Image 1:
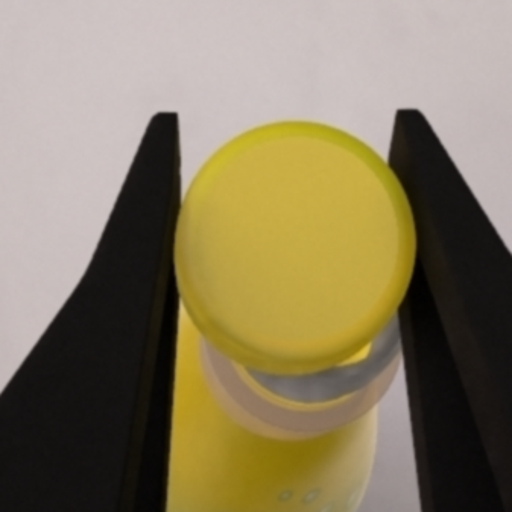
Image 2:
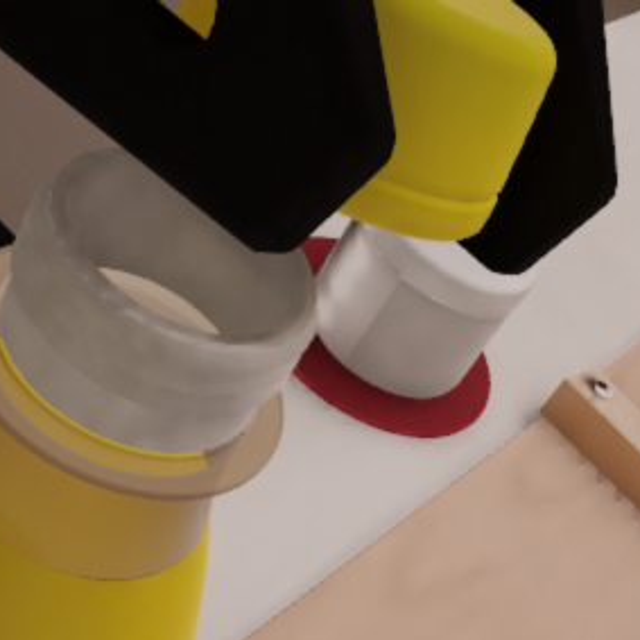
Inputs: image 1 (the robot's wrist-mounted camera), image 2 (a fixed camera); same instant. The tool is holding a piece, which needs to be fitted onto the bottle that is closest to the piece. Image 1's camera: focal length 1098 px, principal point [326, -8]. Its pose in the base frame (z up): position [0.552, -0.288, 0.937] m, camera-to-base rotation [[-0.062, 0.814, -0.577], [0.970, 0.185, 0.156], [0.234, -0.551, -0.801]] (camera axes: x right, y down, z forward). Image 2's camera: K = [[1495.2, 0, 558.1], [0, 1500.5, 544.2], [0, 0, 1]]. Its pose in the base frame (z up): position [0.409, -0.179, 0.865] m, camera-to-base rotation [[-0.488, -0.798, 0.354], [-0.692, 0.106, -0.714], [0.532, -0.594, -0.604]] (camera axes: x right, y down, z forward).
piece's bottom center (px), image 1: [289, 255]
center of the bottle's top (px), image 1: [328, 291]
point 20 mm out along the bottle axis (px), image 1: [363, 241]
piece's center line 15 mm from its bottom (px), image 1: [296, 239]
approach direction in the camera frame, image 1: [-0.23, 0.55, 0.80]
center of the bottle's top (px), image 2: [189, 245]
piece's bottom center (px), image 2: [322, 150]
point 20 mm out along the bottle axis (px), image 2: [284, 69]
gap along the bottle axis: 11.9 mm
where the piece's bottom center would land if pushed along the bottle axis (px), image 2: [266, 246]
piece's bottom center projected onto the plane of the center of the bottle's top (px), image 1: [272, 284]

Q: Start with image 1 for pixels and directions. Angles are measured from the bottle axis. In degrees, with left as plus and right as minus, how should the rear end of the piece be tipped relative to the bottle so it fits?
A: -7.9°

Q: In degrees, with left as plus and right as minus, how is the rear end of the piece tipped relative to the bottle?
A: +7.9°

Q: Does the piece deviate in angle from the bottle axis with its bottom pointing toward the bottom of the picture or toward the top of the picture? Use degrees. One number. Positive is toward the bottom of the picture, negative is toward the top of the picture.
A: -13.7

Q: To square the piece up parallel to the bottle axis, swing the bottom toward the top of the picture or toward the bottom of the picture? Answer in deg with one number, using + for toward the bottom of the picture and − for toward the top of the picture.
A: 13.7
